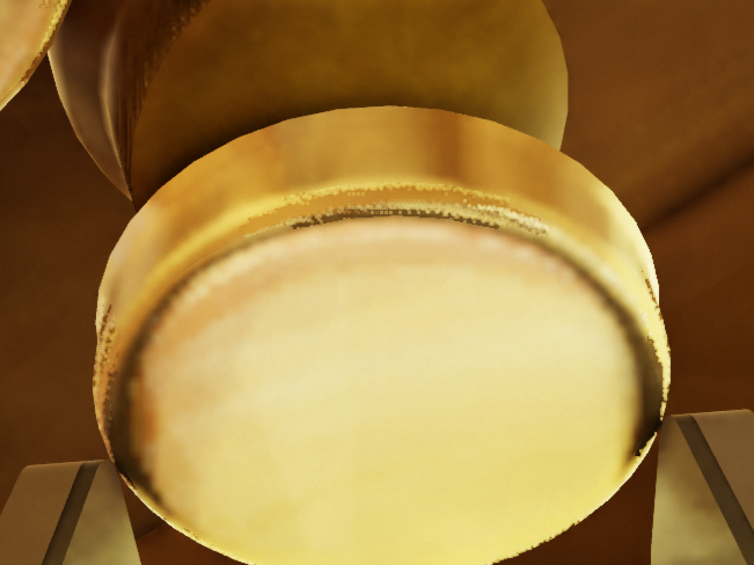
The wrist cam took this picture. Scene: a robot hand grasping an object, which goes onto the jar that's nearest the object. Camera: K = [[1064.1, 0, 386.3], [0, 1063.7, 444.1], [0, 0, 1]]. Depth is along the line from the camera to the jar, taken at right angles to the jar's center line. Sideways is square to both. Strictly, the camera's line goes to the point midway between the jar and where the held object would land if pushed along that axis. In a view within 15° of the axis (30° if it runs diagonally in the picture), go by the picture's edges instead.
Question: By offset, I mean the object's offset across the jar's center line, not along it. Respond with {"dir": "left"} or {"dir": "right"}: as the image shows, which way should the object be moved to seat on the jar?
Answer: {"dir": "right"}
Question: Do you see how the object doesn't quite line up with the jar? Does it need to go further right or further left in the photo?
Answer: It needs to go further right.
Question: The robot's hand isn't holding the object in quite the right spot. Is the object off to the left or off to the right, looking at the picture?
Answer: It's off to the left.
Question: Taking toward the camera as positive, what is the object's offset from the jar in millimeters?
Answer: -8.2 mm
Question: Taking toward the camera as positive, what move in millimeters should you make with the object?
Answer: 8.2 mm
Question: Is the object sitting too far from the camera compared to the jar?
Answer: Yes
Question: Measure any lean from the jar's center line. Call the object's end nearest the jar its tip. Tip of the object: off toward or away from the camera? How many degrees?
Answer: Away, 6.2°
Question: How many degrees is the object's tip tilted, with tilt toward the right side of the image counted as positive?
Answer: 15.4°
